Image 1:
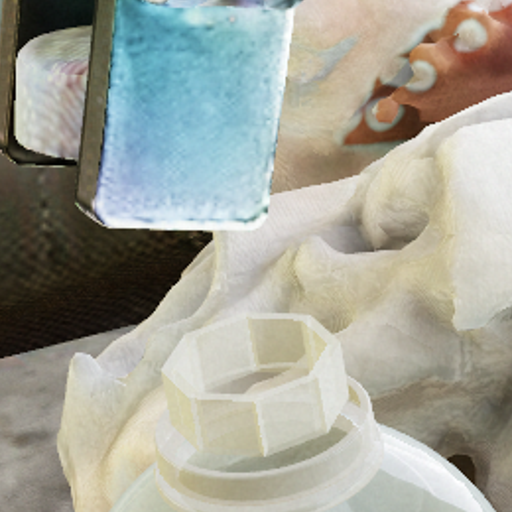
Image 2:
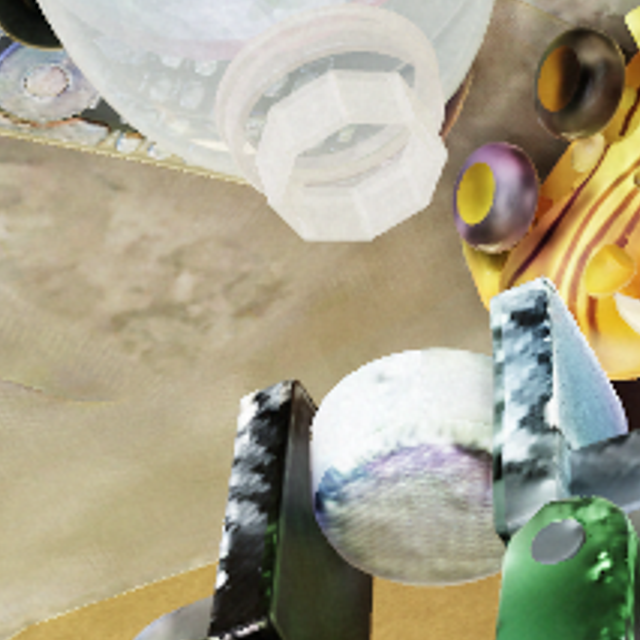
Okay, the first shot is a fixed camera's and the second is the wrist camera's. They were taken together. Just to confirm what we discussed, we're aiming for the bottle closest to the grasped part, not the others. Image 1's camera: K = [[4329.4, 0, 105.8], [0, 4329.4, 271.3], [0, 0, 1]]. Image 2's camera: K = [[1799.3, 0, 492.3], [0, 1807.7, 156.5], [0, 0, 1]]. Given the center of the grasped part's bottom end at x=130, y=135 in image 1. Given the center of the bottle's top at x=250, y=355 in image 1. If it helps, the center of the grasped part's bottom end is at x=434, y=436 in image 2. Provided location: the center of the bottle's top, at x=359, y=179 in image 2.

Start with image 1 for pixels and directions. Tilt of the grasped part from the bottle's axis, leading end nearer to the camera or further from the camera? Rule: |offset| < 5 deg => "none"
Nearer
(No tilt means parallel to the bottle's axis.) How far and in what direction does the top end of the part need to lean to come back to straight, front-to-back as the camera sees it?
13° toward the camera
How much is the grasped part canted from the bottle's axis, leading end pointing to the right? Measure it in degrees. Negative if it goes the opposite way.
-9
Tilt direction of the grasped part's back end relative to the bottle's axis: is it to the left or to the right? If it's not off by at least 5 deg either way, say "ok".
Right
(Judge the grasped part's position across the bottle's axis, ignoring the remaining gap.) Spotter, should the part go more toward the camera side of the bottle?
Yes
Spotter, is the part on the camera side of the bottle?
No
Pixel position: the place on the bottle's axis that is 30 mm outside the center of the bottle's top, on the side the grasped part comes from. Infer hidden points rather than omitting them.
x=211, y=135
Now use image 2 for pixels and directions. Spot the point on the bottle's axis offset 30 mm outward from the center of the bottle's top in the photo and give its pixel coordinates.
x=430, y=375
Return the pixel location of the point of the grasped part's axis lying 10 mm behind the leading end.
x=437, y=506
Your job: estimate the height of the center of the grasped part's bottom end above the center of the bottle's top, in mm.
31.2
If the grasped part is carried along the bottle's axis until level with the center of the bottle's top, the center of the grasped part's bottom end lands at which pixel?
x=361, y=233
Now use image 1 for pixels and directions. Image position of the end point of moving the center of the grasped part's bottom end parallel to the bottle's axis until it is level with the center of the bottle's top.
x=173, y=364
